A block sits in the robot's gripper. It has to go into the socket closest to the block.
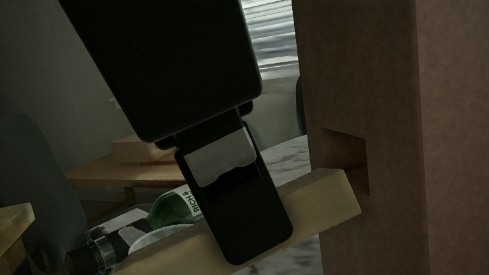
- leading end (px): (339, 187)
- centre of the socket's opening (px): (343, 158)
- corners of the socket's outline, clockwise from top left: (320, 126), (365, 138), (370, 196), (325, 174)
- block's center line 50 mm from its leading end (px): (202, 250)
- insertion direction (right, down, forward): [0.95, -0.19, 0.25]
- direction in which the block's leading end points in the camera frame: [0.91, -0.39, 0.10]
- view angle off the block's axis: 74°
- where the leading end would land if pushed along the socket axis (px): (356, 183)
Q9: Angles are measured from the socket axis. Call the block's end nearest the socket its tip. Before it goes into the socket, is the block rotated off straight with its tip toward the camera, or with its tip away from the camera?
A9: It's rotated with its tip toward the camera.
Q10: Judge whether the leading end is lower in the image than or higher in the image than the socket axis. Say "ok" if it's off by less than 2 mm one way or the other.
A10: lower
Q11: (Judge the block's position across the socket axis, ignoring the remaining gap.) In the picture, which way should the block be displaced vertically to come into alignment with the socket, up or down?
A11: Up
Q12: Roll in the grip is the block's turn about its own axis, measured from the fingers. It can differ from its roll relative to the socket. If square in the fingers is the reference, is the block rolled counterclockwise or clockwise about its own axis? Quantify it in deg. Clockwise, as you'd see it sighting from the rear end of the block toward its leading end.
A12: counterclockwise, 12°
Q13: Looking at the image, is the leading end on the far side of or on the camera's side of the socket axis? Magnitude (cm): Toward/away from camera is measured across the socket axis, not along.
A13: camera's side, 0.4 cm
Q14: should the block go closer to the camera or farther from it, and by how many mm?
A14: farther from the camera, 4 mm
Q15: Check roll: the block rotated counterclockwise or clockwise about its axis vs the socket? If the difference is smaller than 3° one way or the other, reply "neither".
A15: counterclockwise
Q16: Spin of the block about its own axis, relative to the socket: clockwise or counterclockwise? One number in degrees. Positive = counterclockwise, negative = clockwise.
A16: 15
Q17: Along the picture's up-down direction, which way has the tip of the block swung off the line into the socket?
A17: Upward
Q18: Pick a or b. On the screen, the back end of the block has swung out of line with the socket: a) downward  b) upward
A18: a
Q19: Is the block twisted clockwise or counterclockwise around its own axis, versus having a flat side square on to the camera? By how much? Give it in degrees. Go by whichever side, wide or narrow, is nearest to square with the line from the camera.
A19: clockwise, 11°
